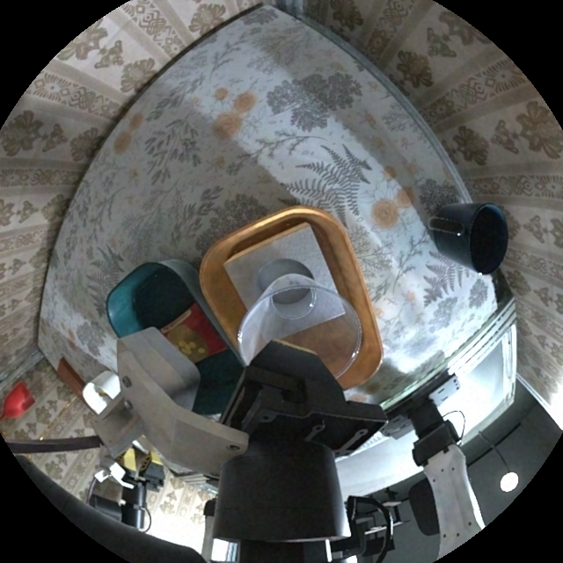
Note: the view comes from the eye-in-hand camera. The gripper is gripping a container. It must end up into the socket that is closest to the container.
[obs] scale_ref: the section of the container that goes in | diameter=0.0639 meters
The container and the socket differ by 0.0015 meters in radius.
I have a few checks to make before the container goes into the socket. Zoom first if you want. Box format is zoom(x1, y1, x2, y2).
zoom(220, 210, 380, 370)
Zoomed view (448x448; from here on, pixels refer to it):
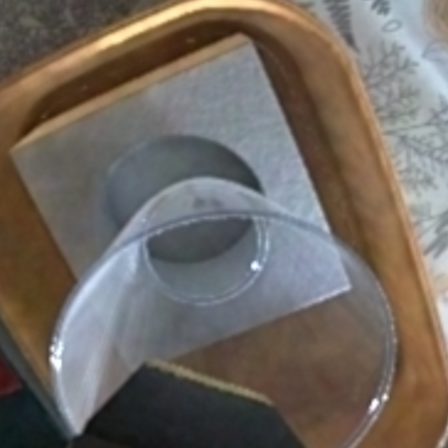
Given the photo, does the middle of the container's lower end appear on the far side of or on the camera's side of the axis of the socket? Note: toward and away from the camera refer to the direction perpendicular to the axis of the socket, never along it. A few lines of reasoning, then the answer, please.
Leading end at [202, 243], socket at [180, 221]
Gap along the axis ≈ 4.4 mm
Pushed straight in, it lands at [202, 238]
Its miss has a component of 17.0 px away from the camera
Scale that way ≈ 2.46 px/mm
Offset = 17.0 / 2.46 = 6.9 mm
So: Far side
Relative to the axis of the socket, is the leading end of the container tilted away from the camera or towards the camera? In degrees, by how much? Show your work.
If it were straight, the container would be seen about 22° from end-on
It's seen about 20° from end-on
Its rear end leans 22 - 20 = 2° towards the camera, so its leading end points away from the camera
So: Away, 2 degrees
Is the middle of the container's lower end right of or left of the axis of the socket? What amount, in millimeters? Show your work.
Leading end at [202, 243], socket at [180, 221]
Gap along the axis ≈ 4.4 mm
Pushed straight in, it lands at [202, 238]
Its miss has a component of 22.4 px right
Scale that way ≈ 2.63 px/mm
Offset = 22.4 / 2.63 = 8.5 mm
So: Right, 8.5 mm
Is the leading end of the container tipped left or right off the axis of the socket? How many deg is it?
Left, 3 degrees
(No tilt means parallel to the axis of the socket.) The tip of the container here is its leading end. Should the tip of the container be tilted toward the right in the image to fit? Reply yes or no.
yes
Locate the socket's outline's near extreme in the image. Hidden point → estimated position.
[182, 134]
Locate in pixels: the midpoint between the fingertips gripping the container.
[163, 405]
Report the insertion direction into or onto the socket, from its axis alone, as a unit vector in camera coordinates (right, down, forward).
[0.04, -0.31, 0.95]
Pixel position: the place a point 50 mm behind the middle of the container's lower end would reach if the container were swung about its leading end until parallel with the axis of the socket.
[203, 305]
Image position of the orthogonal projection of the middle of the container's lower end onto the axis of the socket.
[180, 225]
